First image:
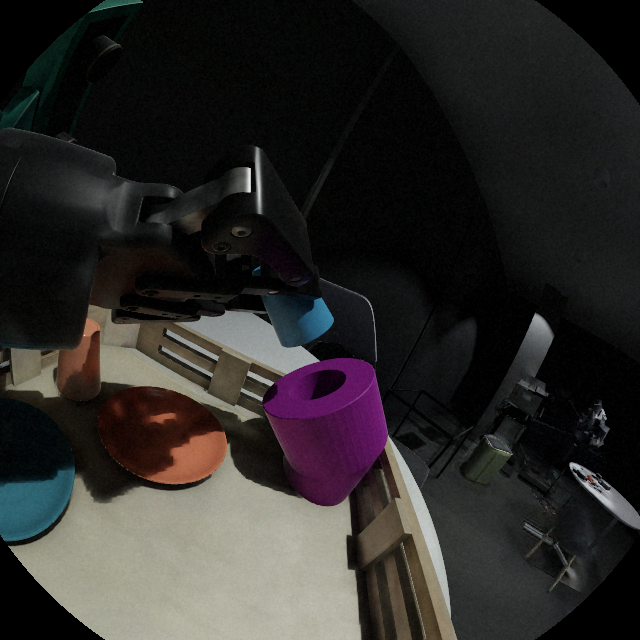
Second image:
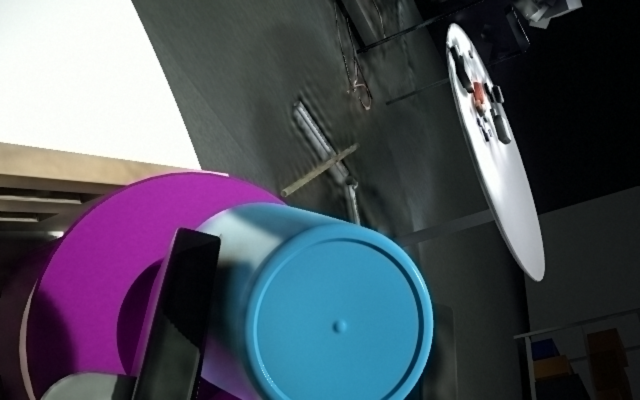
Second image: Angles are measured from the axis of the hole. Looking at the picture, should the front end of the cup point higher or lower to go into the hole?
lower
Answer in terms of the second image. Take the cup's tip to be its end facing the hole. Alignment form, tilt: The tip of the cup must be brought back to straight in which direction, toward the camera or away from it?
The tip must be brought back 8° toward the camera.
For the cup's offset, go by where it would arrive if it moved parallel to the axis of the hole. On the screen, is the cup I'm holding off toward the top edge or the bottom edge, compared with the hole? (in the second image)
top
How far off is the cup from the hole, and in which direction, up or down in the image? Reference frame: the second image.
4.7 mm up
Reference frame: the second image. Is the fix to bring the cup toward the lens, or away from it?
Toward the lens, 3.9 mm.
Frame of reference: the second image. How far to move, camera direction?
3.9 mm toward the camera.
